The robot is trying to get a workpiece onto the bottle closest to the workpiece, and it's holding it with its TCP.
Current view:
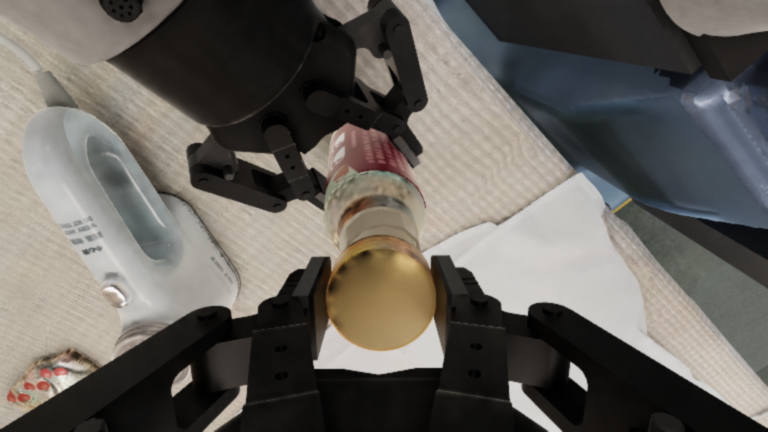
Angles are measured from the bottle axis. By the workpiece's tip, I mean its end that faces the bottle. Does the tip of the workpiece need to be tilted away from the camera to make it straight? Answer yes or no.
no

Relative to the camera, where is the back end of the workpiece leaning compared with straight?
Toward the camera

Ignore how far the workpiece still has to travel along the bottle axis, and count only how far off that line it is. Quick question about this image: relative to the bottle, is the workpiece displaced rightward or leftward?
It's displaced leftward.

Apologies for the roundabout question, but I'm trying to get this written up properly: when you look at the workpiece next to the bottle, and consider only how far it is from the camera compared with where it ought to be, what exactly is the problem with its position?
It's too far from the camera

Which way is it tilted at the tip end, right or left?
right

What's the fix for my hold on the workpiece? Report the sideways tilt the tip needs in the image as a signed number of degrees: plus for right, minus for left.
-4°
